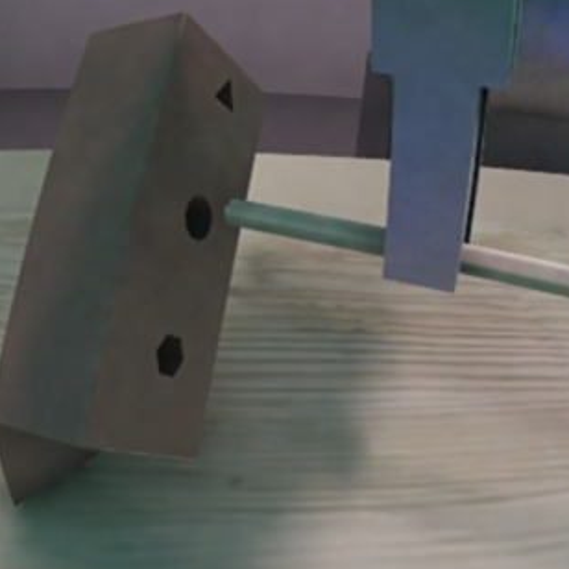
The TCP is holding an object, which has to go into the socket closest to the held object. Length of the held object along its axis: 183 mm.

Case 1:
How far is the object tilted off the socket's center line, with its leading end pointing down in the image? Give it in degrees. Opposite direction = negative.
-10
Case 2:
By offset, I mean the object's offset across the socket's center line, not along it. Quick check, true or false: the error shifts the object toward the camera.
False
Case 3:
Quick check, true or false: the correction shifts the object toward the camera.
True
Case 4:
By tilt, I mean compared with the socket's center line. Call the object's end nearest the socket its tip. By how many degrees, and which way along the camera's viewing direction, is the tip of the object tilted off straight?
8° toward the camera
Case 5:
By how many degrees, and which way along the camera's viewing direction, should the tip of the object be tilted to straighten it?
8° away from the camera
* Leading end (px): (229, 211)
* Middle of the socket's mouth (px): (198, 217)
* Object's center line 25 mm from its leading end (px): (329, 231)
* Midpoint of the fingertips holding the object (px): (427, 260)
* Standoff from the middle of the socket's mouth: 8 mm
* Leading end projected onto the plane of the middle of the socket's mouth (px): (201, 211)
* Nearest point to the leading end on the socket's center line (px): (226, 217)
